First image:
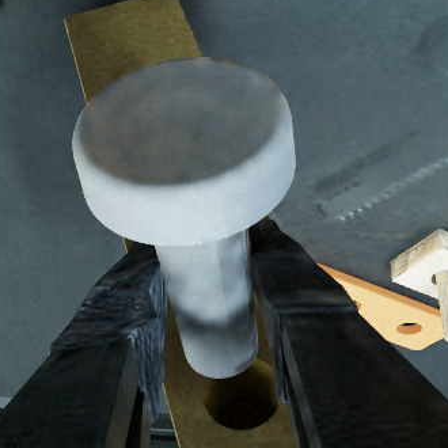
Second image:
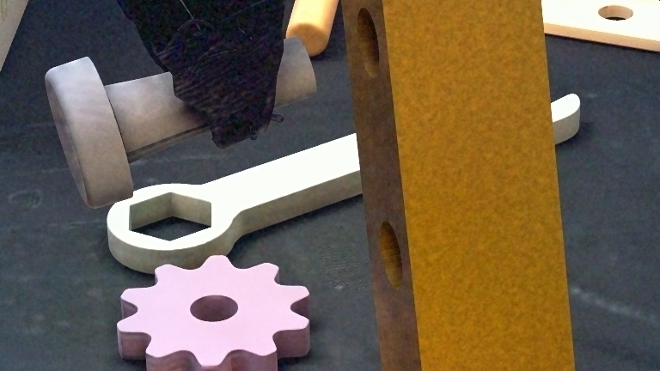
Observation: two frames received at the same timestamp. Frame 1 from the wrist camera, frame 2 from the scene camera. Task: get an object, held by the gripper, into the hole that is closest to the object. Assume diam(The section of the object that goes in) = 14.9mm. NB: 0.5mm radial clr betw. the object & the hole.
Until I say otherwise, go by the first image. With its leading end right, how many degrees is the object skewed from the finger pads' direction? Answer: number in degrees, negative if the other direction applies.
2

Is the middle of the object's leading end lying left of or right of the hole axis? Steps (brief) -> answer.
Leading end at [221, 347], hole at [241, 391]
Gap along the axis ≈ 15.4 mm
Pushed straight in, it lands at [228, 383]
Its miss has a component of 11.2 px left
Scale that way ≈ 4.97 px/mm
Offset = 11.2 / 4.97 = 2.3 mm
Final answer: left

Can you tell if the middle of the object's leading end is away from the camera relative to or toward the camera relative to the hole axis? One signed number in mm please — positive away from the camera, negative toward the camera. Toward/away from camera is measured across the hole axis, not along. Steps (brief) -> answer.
The first image: leading end at [221, 347], hole at [241, 391]
The second image: leading end at [306, 65], hole at [368, 42]
Let g be the gap along the axis, d the offset away from the first image's camera, and s the offset to the right in the first image
s ≈ -2.3 mm
In the first image it looks 8.4 mm out along the axis: 0.42 g + 0.91 d + 0.01 s = 8.4
In the second image it looks 14.4 mm out along the axis: 0.96 g + 0.08 d + 0.26 s = 14.4
Solving: g = 15.4 mm, d = 2.1 mm
Final answer: 2.1

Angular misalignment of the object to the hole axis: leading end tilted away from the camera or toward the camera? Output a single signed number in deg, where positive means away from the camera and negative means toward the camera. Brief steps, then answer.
Leading end at [221, 347]
50 mm back along its center line: [184, 146]
If it were straight, that would be at [188, 184]
The difference has a component of 40.3 px away from the camera
At about 5.27 px/mm, that's 40.3 / 5.27 = 7.6 mm
Its rear end leans asin(7.6 / 50) = 9° that way, so its leading end points toward the camera
Final answer: -9

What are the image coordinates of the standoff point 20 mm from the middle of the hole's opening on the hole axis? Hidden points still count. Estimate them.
[233, 344]

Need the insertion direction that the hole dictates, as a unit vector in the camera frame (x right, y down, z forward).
[0.11, 0.62, 0.78]

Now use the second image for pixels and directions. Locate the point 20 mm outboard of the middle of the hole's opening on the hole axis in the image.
[282, 56]

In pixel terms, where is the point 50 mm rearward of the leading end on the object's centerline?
[91, 133]

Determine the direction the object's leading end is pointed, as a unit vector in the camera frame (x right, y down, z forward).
[0.93, -0.30, 0.19]

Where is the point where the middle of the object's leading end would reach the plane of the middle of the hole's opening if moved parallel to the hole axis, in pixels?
[371, 54]
